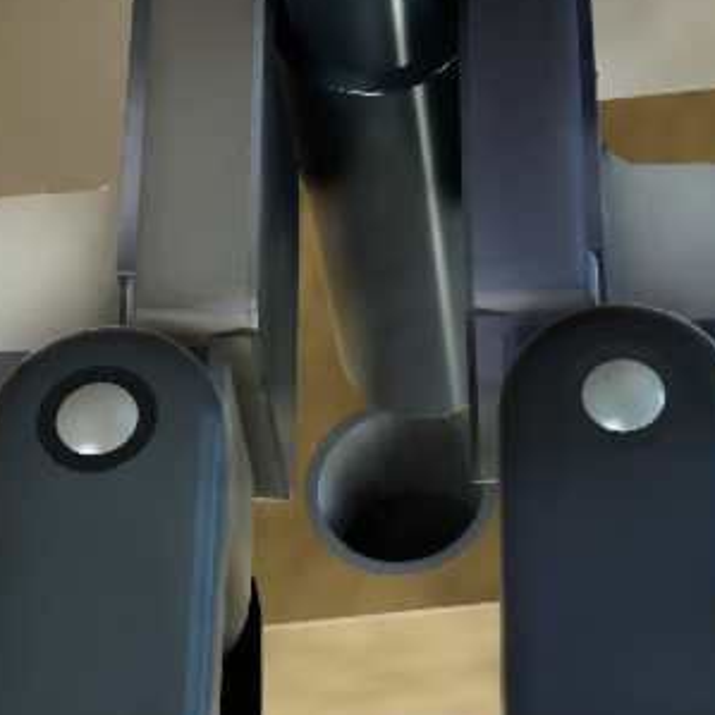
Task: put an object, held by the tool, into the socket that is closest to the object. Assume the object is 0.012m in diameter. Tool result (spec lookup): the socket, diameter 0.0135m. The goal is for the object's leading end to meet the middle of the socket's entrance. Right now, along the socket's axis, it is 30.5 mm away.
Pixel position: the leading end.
[423, 342]
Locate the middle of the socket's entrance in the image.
[401, 485]
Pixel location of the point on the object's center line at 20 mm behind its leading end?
[402, 201]
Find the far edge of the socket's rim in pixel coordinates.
[389, 412]
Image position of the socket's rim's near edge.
[413, 560]
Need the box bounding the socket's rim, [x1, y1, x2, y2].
[318, 411, 484, 562]
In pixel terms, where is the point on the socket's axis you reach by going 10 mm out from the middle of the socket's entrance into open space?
[389, 426]
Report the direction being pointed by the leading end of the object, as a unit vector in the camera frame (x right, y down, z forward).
[0.05, 0.56, 0.83]
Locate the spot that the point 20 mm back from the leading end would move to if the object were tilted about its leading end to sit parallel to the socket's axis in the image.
[399, 185]
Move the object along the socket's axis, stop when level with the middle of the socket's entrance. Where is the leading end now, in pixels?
[454, 536]
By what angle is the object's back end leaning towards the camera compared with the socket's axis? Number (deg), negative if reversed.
3
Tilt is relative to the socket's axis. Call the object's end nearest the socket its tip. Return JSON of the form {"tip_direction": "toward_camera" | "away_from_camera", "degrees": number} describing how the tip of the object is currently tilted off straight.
{"tip_direction": "away_from_camera", "degrees": 3}
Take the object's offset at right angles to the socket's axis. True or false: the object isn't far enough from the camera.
True
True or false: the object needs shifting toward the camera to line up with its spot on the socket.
False
